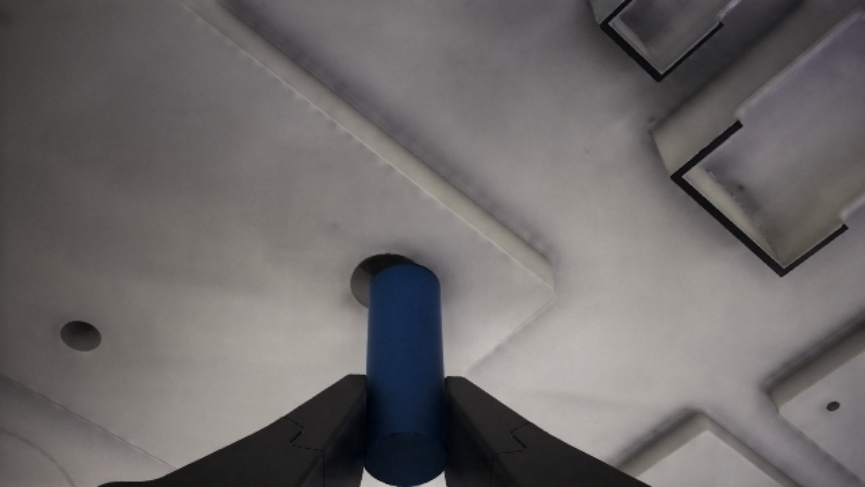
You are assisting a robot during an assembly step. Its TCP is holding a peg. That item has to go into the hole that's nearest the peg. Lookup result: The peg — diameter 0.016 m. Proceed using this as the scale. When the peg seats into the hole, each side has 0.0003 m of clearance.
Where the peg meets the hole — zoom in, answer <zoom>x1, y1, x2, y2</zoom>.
<zoom>250, 177, 560, 487</zoom>
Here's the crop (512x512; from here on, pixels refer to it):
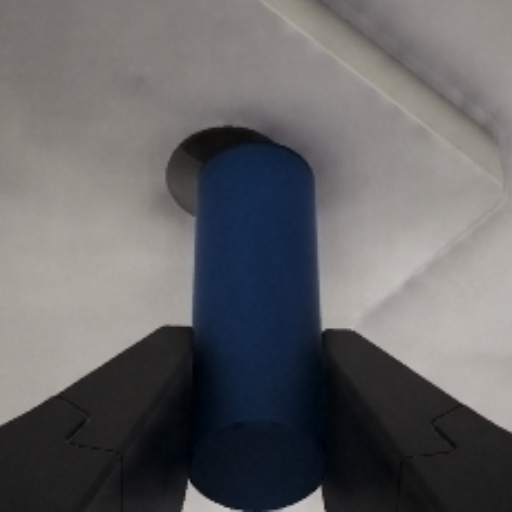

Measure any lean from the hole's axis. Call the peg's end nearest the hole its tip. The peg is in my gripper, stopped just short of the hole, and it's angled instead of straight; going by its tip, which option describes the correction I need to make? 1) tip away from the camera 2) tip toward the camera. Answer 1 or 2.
1

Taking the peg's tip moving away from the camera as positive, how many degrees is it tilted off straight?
-4.3°

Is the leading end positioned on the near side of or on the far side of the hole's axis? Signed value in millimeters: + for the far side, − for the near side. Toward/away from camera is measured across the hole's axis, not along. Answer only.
-0.3

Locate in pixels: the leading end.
(256, 183)

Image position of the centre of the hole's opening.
(228, 177)

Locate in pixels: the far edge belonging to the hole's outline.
(228, 225)

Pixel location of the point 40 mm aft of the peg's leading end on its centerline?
(256, 411)

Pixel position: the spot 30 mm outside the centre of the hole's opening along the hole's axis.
(225, 327)

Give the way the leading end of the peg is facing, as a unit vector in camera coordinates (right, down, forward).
[-0.02, -0.63, 0.77]

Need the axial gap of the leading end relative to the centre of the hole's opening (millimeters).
1.6 mm

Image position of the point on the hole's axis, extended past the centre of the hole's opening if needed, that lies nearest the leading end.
(228, 184)

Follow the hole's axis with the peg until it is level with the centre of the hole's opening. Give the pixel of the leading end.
(256, 175)

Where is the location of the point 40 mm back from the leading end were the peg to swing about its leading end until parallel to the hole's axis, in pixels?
(256, 393)
